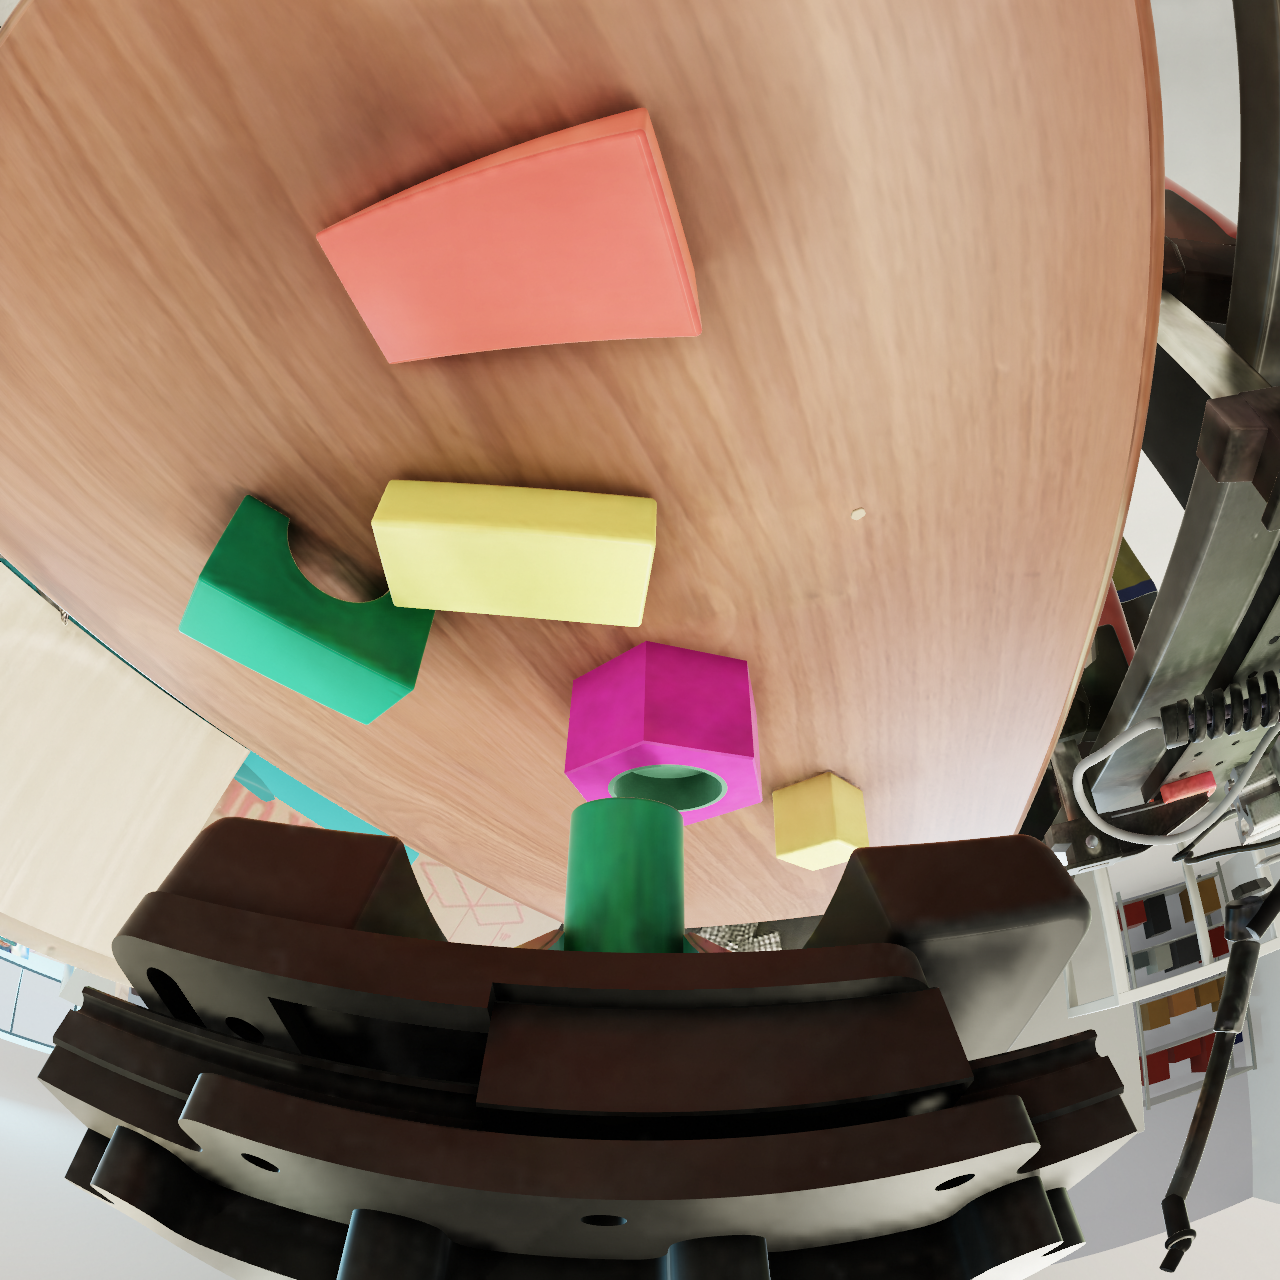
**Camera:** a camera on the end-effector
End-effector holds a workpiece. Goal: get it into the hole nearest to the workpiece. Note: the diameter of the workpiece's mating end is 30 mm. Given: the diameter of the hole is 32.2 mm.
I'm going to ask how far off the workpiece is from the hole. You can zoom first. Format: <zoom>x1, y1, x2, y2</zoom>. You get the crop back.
<zoom>420, 660, 740, 980</zoom>
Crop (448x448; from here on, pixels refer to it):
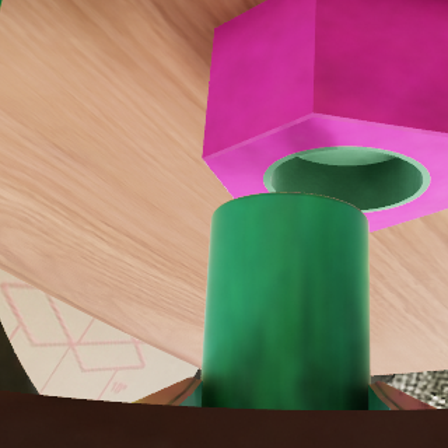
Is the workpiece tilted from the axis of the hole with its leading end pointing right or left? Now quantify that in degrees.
0°
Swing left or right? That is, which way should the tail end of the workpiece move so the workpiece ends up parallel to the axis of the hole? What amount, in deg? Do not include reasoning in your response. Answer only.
0°
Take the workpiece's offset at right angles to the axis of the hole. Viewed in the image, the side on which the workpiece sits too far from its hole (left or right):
Left
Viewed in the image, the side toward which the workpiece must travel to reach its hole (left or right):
Right
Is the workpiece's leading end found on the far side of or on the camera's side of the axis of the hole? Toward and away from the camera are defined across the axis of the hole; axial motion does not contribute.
Camera's side
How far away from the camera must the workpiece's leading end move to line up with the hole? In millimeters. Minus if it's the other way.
14.0
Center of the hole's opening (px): (346, 182)
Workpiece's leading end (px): (290, 220)
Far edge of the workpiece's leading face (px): (291, 245)
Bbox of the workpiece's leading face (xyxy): [211, 189, 368, 245]
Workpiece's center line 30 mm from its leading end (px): (285, 374)
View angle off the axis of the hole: 66°
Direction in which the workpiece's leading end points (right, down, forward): [0.02, -0.81, 0.59]
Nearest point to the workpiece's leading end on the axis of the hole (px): (346, 245)
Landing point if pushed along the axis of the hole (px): (292, 153)
